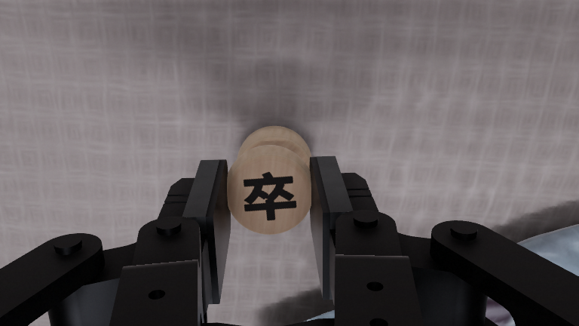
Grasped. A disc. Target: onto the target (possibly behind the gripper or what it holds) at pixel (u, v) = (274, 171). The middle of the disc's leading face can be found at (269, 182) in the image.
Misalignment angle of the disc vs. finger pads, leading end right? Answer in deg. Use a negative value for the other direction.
0.0

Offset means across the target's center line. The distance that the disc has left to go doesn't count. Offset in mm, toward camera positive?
7 mm

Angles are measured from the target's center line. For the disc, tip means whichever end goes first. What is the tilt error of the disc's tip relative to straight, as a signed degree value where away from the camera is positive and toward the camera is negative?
+10.2°

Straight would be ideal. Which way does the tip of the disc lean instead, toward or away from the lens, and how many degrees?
Away from the lens, 10.2°
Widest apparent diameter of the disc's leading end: 82 px
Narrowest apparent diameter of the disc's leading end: 77 px
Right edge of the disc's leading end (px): (310, 183)
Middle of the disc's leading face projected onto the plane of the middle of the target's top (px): (270, 152)
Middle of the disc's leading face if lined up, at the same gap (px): (274, 203)
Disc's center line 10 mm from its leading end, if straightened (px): (269, 201)
